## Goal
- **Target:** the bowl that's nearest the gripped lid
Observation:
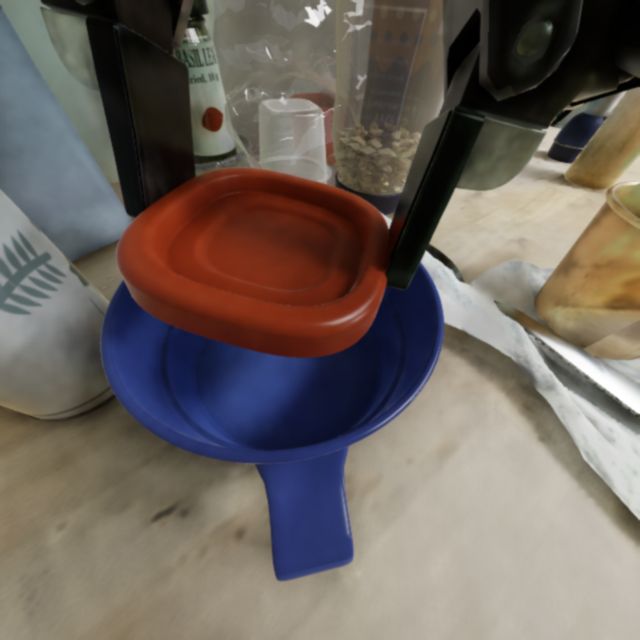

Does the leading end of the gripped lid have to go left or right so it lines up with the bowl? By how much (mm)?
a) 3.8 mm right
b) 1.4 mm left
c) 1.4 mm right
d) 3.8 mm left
c

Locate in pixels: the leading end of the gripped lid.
(274, 252)

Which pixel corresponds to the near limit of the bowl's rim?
(303, 447)

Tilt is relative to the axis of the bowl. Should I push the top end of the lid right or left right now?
Left

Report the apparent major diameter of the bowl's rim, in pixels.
327

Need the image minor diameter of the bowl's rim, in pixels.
239

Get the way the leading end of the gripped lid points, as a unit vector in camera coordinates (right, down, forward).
[-0.14, 0.60, 0.79]

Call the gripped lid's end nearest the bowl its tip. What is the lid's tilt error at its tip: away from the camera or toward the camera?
The tip is off by 2° away from the camera.

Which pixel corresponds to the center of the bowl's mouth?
(282, 282)

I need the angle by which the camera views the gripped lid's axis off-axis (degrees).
52

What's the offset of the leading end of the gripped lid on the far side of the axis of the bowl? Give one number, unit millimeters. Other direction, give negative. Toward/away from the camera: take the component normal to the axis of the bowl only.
1.4

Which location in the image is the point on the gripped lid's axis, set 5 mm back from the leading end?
(274, 238)

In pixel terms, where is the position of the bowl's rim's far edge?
(273, 208)

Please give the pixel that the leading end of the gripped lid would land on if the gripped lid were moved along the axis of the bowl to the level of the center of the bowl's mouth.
(278, 280)
